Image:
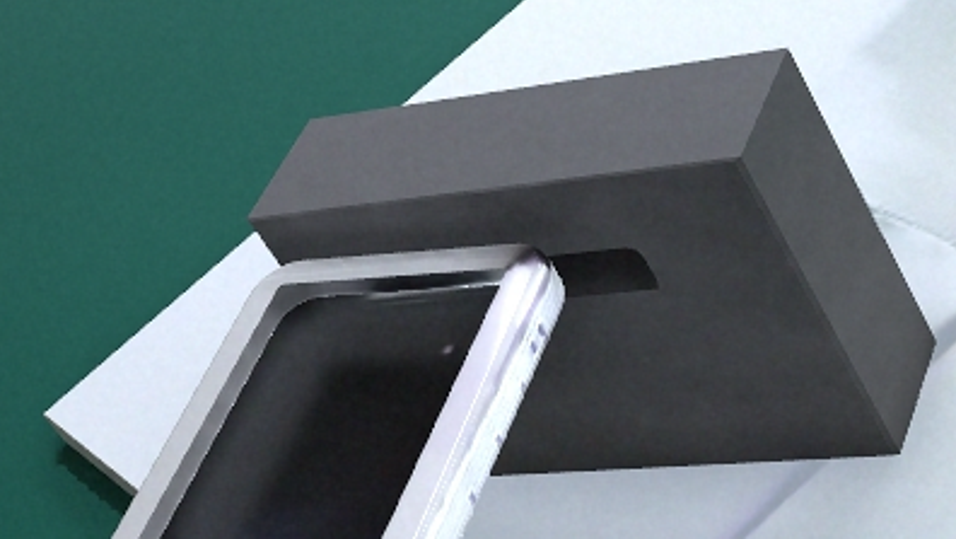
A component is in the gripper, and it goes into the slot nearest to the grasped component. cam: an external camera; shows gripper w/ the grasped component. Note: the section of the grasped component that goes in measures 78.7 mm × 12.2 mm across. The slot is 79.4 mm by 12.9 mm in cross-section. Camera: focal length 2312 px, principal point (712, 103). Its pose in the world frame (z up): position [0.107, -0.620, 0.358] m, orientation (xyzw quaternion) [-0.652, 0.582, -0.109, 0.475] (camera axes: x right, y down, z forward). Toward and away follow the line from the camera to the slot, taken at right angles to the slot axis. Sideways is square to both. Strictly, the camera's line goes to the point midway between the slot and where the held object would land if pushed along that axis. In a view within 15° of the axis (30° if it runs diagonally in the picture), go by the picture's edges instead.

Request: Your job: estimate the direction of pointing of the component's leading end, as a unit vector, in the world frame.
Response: [1.00, 0.01, 0.03]
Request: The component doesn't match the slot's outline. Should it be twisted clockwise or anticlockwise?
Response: anticlockwise
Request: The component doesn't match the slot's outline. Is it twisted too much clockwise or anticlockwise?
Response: clockwise
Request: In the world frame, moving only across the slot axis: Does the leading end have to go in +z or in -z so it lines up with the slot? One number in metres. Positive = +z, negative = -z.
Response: -0.0097
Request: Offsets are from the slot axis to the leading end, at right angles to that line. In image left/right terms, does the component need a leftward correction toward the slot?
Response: No
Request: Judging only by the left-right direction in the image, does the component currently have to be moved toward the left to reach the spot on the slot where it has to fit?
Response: No
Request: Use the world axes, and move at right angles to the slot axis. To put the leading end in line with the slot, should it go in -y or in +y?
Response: -y
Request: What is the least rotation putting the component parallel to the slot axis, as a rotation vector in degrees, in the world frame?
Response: [0, 2, -1]
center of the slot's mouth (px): (498, 283)
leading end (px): (418, 266)
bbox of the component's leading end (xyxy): [283, 238, 560, 293]
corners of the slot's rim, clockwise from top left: (345, 277), (637, 246), (662, 288), (371, 316)
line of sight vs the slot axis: 52°
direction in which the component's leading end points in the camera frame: [0.28, -0.67, 0.69]
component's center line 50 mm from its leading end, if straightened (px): (325, 435)
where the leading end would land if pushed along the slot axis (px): (423, 258)
